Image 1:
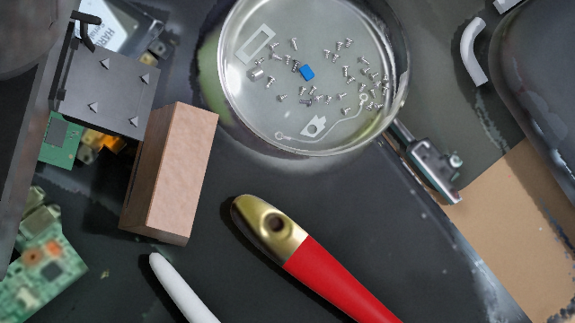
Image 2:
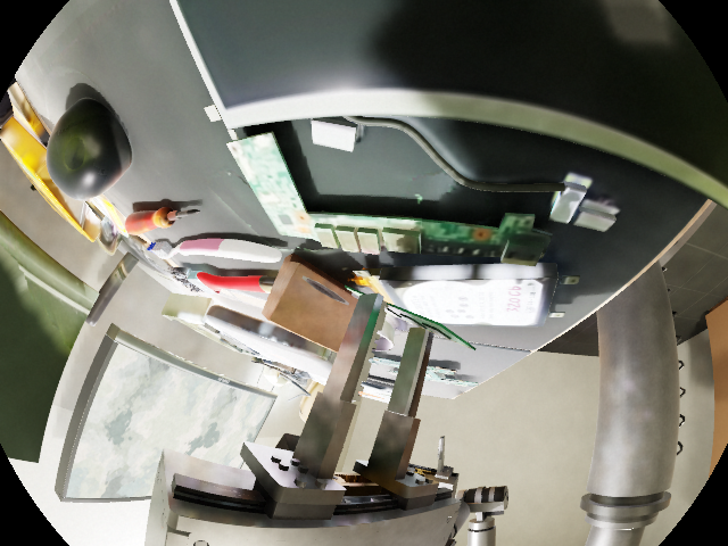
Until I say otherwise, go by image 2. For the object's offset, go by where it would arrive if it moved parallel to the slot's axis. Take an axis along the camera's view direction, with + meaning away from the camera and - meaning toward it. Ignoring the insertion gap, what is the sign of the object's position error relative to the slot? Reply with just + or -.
+
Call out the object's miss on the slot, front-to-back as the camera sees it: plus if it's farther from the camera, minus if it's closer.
+10.1 mm
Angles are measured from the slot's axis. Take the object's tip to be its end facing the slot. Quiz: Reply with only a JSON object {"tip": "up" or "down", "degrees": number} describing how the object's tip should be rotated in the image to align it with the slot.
{"tip": "down", "degrees": 4}
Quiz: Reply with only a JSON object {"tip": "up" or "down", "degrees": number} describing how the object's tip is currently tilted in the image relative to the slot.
{"tip": "up", "degrees": 4}
